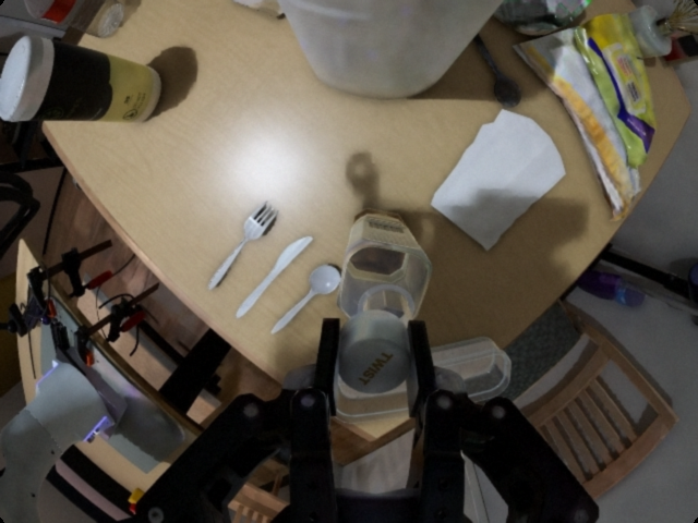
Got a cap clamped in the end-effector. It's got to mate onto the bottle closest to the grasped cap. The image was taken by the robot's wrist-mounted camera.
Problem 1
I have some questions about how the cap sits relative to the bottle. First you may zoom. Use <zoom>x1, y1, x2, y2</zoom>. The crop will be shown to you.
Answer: <zoom>300, 230, 440, 370</zoom>
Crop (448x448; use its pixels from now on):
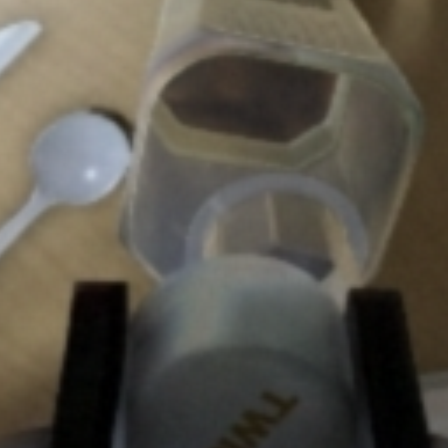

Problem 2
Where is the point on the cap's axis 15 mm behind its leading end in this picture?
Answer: (237, 412)

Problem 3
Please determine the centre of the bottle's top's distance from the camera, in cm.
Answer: 15.2 cm

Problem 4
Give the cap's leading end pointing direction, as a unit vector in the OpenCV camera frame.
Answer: [0.06, -0.30, 0.95]

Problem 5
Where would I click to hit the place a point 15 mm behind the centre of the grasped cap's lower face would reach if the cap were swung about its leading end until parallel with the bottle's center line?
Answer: (237, 412)

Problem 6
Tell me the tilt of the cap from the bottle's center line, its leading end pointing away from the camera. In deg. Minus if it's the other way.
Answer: +0.5

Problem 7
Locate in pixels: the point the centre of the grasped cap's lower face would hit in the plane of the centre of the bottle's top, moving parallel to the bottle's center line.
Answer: (234, 298)

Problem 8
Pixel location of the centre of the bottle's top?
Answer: (282, 313)

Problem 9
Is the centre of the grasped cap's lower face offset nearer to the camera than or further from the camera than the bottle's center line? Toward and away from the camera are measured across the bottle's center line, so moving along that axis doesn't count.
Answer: nearer

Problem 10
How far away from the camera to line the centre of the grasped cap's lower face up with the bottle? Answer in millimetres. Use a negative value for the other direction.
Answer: +3.3

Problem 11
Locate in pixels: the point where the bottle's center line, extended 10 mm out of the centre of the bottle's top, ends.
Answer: (285, 347)
